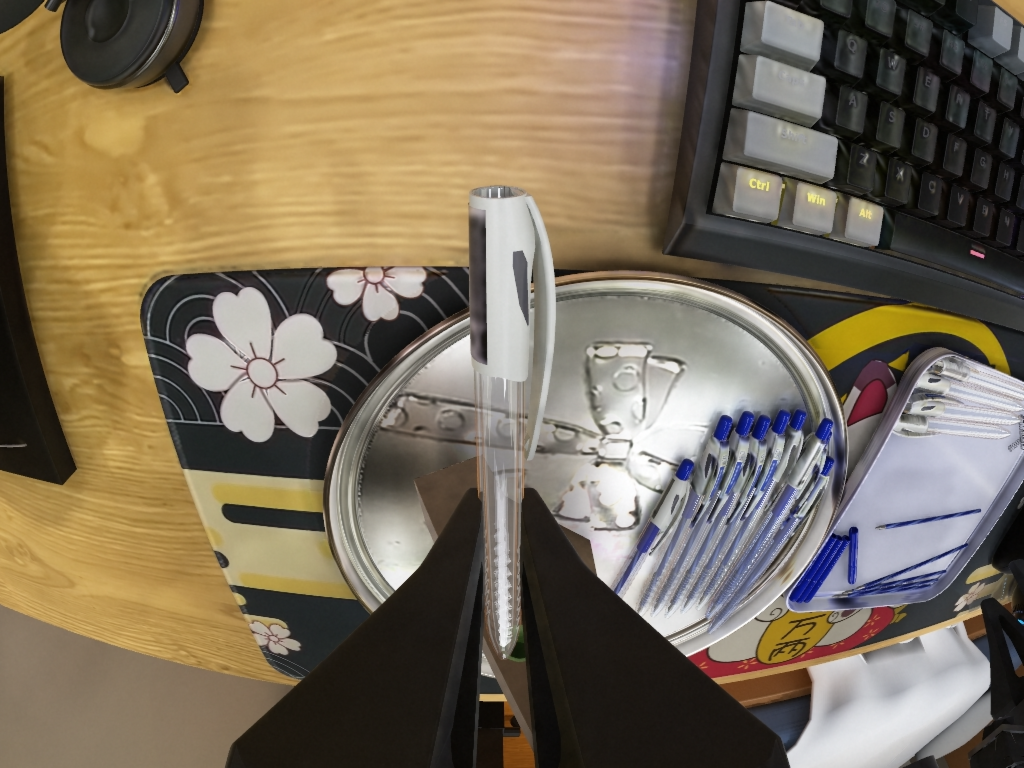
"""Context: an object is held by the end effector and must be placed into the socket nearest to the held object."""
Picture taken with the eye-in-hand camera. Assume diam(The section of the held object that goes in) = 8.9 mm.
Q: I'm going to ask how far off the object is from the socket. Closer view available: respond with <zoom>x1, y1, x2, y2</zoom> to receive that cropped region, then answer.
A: <zoom>430, 590, 570, 730</zoom>
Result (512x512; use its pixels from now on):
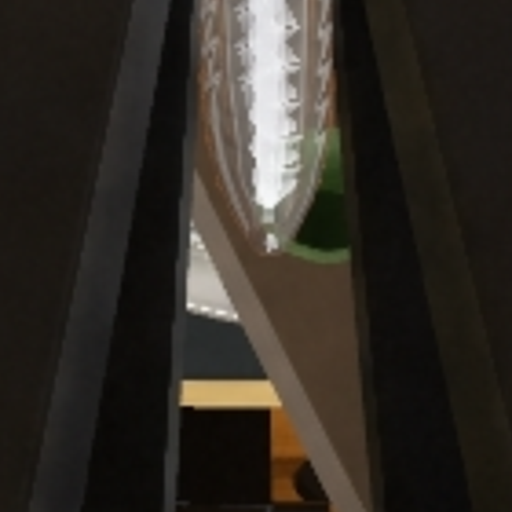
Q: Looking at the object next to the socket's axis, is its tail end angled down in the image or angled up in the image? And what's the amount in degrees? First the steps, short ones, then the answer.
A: Leading end at x=270, y=238
30 mm back along its center line: x=267, y=49
If it were straight, that would be at x=263, y=131
The difference has a component of 85.3 px up in the image
At about 13.62 px/mm, that's 85.3 / 13.62 = 6.3 mm
Its tail end leans asin(6.3 / 30) = 12° that way, so its leading end points down in the image
=> up, 12°
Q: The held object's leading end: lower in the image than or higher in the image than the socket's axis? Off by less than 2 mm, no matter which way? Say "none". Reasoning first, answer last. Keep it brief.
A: Leading end at x=270, y=238, socket at x=327, y=194
Gap along the axis ≈ 4.3 mm
Pushed straight in, it lands at x=270, y=250
Its miss has a component of 55.9 px down in the image
Scale that way ≈ 11.2 px/mm
Offset = 55.9 / 11.2 = 5.0 mm
=> lower
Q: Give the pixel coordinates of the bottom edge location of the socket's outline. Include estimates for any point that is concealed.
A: x=327, y=251
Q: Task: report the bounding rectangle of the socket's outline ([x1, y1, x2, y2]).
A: [266, 138, 388, 251]
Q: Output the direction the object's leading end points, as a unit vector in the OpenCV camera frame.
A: [-0.01, 0.83, 0.56]
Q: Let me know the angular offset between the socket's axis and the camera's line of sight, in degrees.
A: 15°
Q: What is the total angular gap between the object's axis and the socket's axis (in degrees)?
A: 12°
